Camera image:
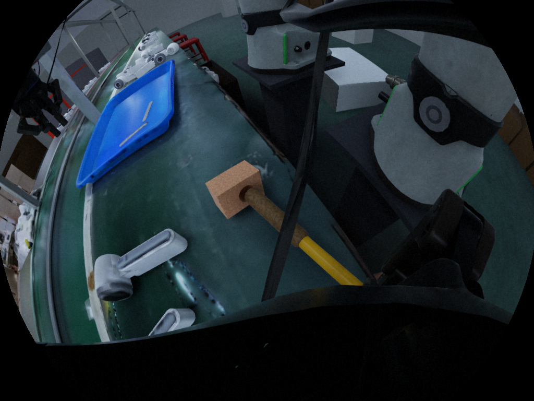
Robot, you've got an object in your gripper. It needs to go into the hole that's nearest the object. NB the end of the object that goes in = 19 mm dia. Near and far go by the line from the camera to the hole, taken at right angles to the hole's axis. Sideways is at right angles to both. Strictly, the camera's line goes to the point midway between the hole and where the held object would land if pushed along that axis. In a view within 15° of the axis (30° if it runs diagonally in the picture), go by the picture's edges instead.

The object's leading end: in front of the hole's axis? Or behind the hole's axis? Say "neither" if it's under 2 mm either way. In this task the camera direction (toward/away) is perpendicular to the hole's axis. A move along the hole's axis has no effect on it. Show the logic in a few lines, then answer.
Leading end at (250, 193), hole at (247, 193)
Gap along the axis ≈ 3.0 mm
Pushed straight in, it lands at (248, 192)
Its miss has a component of 0.3 px away from the viewer
Scale that way ≈ 0.61 px/mm
Offset = 0.3 / 0.61 = 0.5 mm
So: neither
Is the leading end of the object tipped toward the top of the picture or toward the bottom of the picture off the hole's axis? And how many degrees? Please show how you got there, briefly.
Leading end at (250, 193)
50 mm back along its center line: (279, 219)
If it were straight, that would be at (279, 219)
The difference has a component of 0.2 px toward the bottom of the picture
At about 1.04 px/mm, that's 0.2 / 1.04 = 0.2 mm
Its tail end leans asin(0.2 / 50) = 0° that way
So: 0°
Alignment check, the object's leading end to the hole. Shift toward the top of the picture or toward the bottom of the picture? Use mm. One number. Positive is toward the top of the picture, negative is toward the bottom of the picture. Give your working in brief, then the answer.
Leading end at (250, 193), hole at (247, 193)
Gap along the axis ≈ 3.0 mm
Pushed straight in, it lands at (248, 192)
Its miss has a component of 1.8 px toward the top of the picture
Scale that way ≈ 0.89 px/mm
Offset = 1.8 / 0.89 = 2.0 mm
So: -2.0
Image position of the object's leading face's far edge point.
(253, 196)
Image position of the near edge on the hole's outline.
(242, 189)
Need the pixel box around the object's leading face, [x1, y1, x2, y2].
[243, 187, 256, 200]
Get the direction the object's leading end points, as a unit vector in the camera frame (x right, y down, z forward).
[-0.62, -0.52, 0.59]
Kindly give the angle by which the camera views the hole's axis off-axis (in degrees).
47
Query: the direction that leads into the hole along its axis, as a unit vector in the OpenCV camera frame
[-0.61, -0.51, 0.61]
